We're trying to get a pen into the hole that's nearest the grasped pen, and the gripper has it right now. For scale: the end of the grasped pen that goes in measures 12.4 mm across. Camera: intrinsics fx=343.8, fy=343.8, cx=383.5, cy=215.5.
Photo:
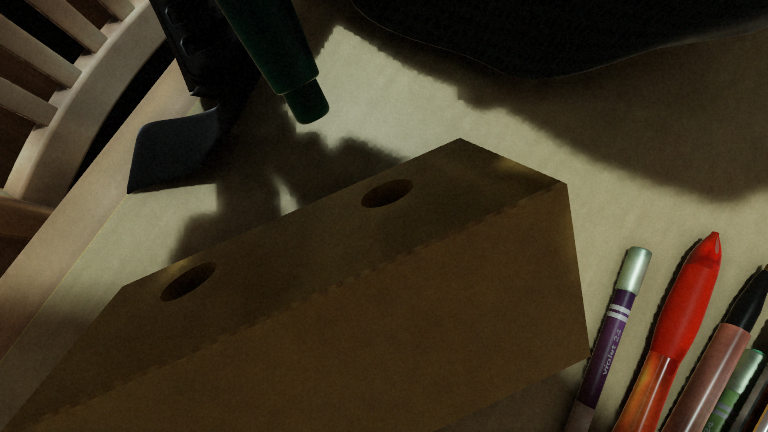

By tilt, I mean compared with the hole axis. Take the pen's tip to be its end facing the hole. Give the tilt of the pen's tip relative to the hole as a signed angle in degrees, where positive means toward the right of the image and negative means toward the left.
+3°
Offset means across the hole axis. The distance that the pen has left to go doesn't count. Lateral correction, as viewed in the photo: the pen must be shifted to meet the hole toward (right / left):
Right
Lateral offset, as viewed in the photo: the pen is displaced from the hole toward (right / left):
Left
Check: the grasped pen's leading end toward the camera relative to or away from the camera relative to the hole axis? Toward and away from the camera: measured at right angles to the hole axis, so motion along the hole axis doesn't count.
away
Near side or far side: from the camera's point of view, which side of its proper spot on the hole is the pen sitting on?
Far side
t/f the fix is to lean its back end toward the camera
false
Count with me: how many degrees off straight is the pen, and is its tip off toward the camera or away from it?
2 degrees, away from the camera.
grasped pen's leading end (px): (315, 118)
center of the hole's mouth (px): (386, 192)
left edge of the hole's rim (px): (361, 203)
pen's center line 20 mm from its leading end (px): (267, 24)
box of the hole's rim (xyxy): [360, 179, 413, 207]
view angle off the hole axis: 68°
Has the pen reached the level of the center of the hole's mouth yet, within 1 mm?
no
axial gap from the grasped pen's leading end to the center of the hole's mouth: 21.3 mm
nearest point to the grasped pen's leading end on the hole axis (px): (351, 106)
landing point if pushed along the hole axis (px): (353, 199)
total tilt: 3°
